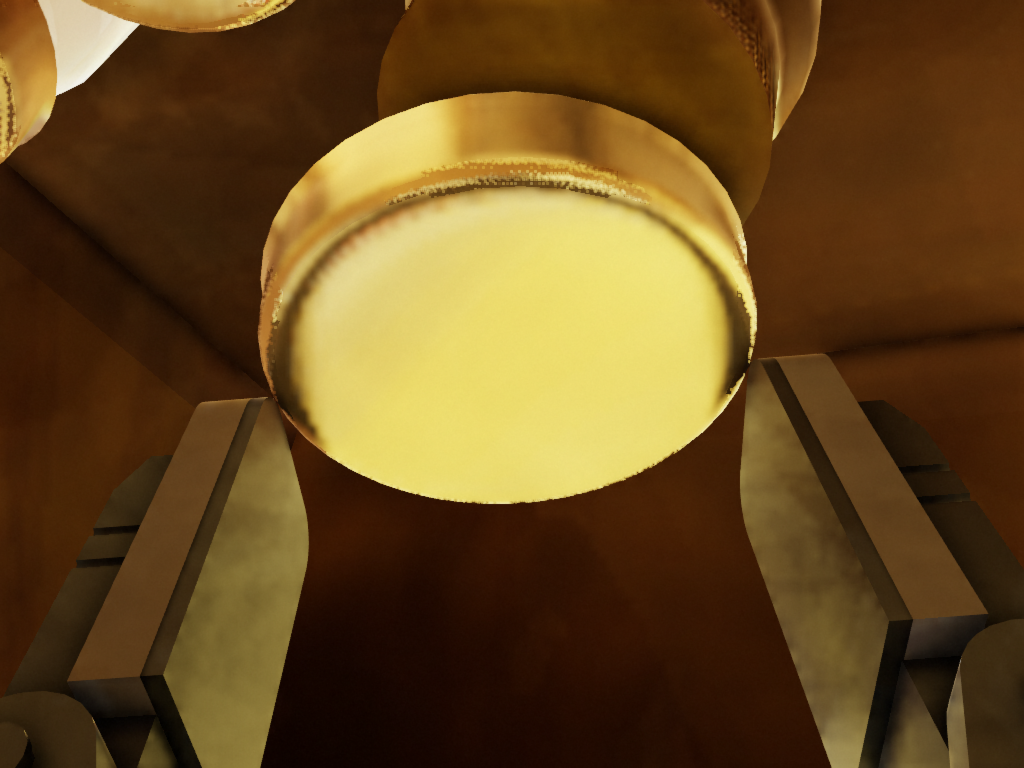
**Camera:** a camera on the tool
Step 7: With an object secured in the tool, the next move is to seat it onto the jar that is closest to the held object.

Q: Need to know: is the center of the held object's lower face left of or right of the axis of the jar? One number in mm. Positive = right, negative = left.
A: -0.8
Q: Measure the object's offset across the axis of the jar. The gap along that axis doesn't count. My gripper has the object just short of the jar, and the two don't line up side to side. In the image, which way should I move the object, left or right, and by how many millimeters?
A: Right, 0.8 mm
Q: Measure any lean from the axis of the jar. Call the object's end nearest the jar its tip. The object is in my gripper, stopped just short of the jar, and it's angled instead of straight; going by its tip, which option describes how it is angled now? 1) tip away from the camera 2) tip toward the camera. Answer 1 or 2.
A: 1
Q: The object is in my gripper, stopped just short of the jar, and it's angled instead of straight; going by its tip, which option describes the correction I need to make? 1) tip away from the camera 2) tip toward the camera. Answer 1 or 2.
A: 2
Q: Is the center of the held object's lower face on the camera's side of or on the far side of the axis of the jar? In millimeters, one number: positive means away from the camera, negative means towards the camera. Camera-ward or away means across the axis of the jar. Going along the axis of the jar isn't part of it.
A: +10.4
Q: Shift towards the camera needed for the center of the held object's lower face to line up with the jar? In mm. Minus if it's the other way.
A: +10.4
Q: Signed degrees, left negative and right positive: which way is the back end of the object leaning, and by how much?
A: +16°
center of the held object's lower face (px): x=506, y=299
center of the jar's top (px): x=566, y=145
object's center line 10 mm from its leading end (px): x=510, y=368
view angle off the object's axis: 44 degrees
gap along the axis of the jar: 14.7 mm
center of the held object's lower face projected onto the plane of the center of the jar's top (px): x=536, y=212
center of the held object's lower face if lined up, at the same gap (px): x=536, y=234
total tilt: 16 degrees
